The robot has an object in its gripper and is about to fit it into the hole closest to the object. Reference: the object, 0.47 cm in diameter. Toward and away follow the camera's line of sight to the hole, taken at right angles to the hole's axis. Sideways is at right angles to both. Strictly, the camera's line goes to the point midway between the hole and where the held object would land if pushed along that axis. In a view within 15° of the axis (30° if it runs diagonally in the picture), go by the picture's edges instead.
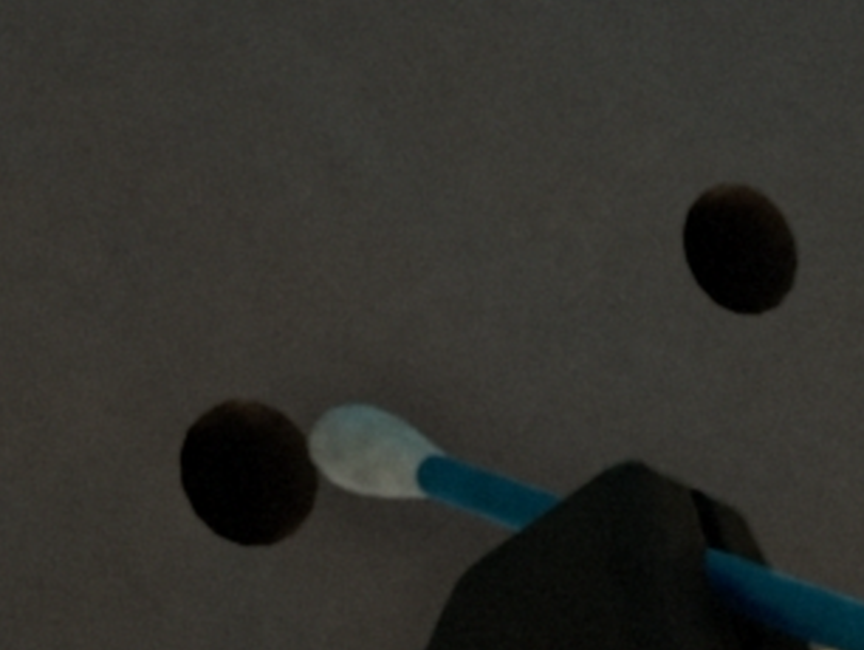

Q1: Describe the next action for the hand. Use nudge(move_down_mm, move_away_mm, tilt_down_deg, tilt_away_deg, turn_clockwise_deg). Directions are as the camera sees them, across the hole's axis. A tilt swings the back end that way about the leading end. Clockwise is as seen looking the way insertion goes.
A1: nudge(-0.5, -0.2, -17, 14, 0)
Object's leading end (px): (333,438)
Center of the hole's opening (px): (249,472)
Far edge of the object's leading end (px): (363,424)
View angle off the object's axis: 23.7°
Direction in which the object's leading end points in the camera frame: [-0.40, -0.20, 0.90]
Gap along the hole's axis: 10.5 mm
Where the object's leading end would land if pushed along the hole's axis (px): (256,479)
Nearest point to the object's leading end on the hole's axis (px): (326,431)
